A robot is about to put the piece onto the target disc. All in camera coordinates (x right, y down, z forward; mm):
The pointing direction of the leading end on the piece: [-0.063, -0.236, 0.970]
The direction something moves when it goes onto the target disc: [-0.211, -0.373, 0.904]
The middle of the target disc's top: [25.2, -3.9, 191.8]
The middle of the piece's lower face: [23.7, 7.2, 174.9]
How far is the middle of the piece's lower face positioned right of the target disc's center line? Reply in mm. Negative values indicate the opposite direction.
-5.7

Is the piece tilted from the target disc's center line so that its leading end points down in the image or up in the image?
down

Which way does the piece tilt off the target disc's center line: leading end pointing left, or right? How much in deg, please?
right, 8°

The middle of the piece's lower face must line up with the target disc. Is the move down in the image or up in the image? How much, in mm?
up, 3.8 mm
